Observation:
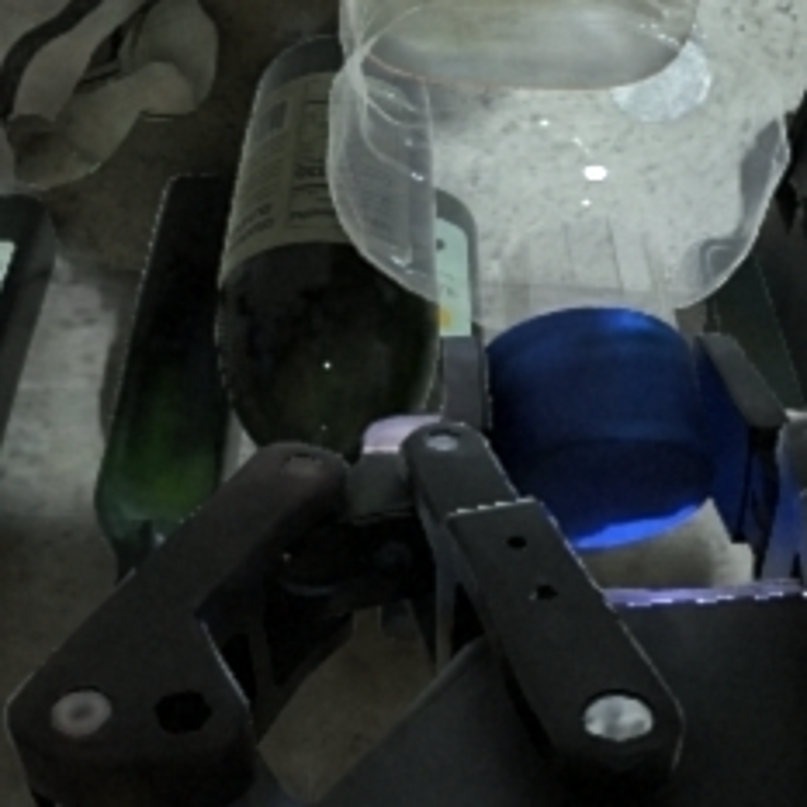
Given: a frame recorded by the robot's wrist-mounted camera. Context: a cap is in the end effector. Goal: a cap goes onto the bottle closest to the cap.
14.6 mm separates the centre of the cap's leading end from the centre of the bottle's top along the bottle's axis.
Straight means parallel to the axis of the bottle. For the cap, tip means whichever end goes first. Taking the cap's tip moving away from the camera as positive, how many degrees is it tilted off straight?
-2.4°
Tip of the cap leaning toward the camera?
Yes
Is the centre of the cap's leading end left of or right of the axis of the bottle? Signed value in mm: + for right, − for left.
-2.7
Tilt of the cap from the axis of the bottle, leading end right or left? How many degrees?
right, 0.9°
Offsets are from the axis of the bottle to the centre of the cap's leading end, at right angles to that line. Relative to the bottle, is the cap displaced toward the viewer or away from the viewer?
Toward the viewer
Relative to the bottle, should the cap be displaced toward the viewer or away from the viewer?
Away from the viewer
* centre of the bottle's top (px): [592, 353]
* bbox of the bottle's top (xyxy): [506, 295, 678, 404]
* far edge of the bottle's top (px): [599, 402]
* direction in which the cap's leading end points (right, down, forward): [-0.03, -0.81, 0.58]
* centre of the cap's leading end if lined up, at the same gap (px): [601, 411]
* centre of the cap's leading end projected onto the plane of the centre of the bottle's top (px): [573, 313]
